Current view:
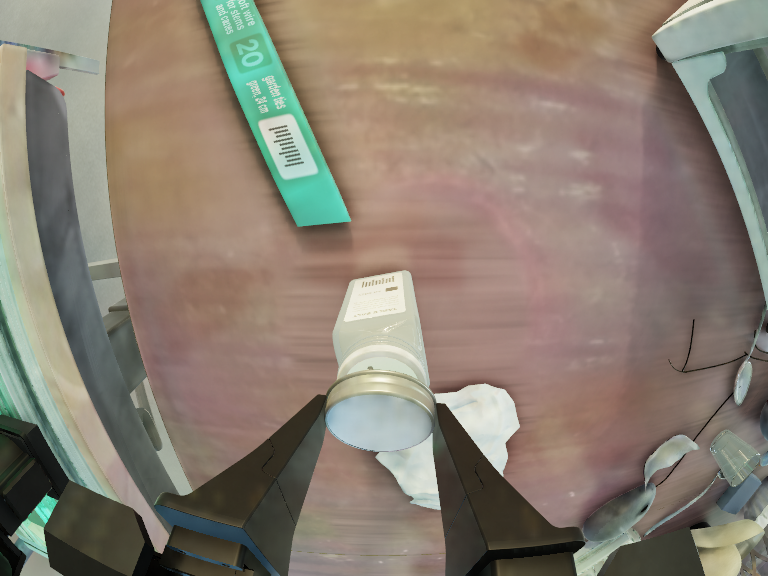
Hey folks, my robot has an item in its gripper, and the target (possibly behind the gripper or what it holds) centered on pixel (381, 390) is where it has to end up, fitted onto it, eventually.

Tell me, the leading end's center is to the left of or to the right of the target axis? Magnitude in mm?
0.1 mm right
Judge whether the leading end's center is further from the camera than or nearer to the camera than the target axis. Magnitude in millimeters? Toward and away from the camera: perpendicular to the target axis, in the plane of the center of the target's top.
0.0 mm
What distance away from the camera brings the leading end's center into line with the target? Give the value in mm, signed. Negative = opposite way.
0.0
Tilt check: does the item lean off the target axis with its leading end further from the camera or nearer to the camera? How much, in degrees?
17.1° nearer
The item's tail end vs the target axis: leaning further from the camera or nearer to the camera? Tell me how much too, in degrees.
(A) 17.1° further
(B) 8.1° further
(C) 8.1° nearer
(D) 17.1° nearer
A
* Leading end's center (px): (380, 404)
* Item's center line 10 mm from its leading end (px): (379, 425)
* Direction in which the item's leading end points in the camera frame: [0.05, -0.58, 0.81]
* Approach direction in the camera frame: [0.01, -0.32, 0.95]
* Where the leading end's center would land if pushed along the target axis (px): (381, 390)
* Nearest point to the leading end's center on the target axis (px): (380, 404)
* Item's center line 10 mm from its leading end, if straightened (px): (380, 420)
